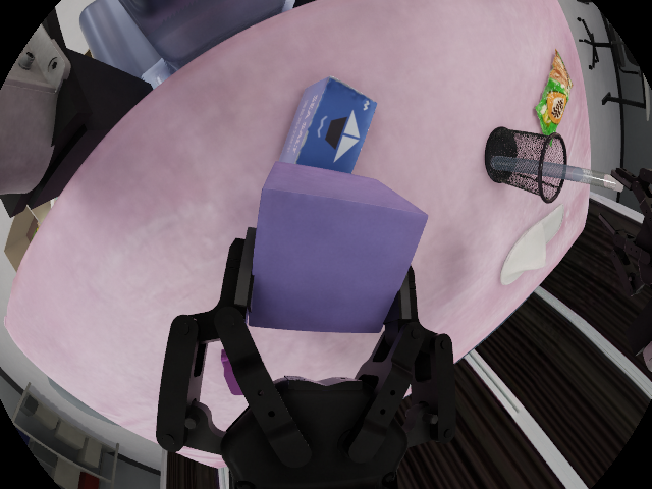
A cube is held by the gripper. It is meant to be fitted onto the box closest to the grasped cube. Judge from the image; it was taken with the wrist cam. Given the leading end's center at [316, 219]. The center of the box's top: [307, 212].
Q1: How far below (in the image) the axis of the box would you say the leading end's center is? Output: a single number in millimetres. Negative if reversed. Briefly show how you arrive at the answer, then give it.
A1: Leading end at [316, 219], box at [307, 212]
Gap along the axis ≈ 25.5 mm
Pushed straight on, it lands at [308, 208]
Its miss has a component of 3.6 px toward the top of the picture
Scale that way ≈ 1.23 px/mm
Offset = 3.6 / 1.23 = 2.9 mm
=> -2.9
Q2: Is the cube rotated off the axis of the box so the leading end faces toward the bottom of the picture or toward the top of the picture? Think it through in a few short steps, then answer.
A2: Leading end at [316, 219]
50 mm back along its center line: [325, 255]
If it were straight, that would be at [339, 250]
The difference has a component of 3.4 px toward the bottom of the picture
At about 1.79 px/mm, that's 3.4 / 1.79 = 1.9 mm
Its rear end leans asin(1.9 / 50) = 2° that way, so its leading end points toward the top of the picture
=> up
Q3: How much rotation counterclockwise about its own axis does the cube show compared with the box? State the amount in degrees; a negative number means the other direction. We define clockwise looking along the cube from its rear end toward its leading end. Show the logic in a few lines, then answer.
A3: Across its leading end, its midline runs from [265, 211] to [363, 226]
Matched to the box, that would run from [267, 205] to [361, 232]
So it's rolled about 7° counterclockwise
=> 7
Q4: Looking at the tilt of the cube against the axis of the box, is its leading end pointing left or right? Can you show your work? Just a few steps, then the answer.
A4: Leading end at [316, 219]
50 mm back along its center line: [325, 255]
If it were straight, that would be at [339, 250]
The difference has a component of 13.7 px left
At about 1.94 px/mm, that's 13.7 / 1.94 = 7.1 mm
Its rear end leans asin(7.1 / 50) = 8° that way, so its leading end points right
=> right
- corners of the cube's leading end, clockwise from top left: [273, 159], [377, 179], [351, 268], [260, 256]
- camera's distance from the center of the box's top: 19.3 cm
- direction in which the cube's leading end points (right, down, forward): [-0.13, -0.45, 0.88]
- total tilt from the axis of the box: 8 degrees
